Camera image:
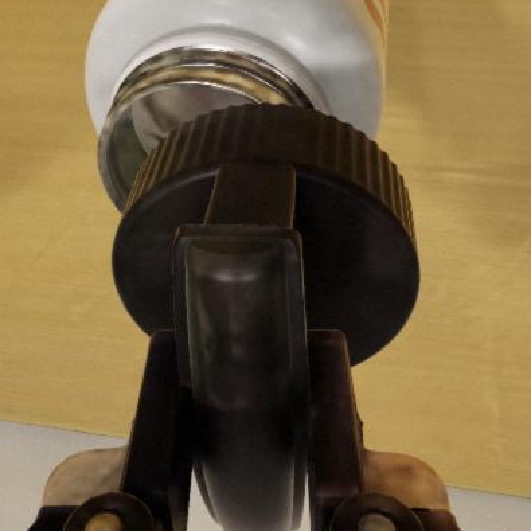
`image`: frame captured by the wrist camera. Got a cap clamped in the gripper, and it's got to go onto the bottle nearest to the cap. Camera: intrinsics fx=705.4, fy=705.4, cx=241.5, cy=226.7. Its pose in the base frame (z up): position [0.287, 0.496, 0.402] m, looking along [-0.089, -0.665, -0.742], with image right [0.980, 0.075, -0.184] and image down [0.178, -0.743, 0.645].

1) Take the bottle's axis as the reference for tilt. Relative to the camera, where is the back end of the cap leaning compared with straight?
Toward the camera
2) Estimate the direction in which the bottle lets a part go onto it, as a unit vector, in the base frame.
[0.00, 0.00, -1.00]
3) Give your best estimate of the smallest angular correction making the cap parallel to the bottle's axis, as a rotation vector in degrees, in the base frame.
[1, -5, 0]
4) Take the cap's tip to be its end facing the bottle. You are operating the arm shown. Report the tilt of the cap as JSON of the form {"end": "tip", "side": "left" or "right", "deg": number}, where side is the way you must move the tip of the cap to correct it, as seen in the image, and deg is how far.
{"end": "tip", "side": "right", "deg": 4.8}
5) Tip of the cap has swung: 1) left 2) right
1
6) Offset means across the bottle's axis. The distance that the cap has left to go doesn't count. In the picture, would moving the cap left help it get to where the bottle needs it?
Yes
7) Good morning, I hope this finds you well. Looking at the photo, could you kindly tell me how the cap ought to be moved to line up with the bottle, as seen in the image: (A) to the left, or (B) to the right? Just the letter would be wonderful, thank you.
A
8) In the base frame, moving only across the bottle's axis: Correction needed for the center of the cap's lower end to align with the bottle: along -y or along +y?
-y
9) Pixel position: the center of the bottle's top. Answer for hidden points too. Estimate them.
x=203, y=179
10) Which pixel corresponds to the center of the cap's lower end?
x=269, y=222
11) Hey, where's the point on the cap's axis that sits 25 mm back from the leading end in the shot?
x=261, y=295
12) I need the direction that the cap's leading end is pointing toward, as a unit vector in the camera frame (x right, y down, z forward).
[0.10, -0.65, 0.76]
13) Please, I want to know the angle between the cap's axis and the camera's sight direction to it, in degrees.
40.3
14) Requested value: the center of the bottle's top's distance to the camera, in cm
18.5 cm
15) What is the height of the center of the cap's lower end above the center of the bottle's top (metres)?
0.013
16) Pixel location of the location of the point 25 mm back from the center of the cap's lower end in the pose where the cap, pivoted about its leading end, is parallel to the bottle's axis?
x=251, y=295
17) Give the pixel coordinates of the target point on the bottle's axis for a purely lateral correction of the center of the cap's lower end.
x=191, y=210
